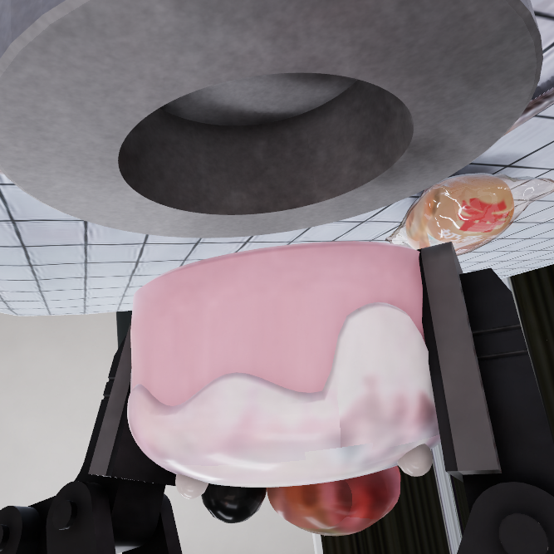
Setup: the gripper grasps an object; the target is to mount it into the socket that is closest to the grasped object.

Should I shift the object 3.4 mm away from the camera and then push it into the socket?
Yes. It's already straight, so go ahead.
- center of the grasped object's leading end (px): (283, 279)
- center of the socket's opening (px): (267, 164)
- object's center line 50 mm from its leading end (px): (312, 527)
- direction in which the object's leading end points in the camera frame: [-0.11, -0.97, 0.22]
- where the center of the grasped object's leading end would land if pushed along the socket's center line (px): (267, 158)
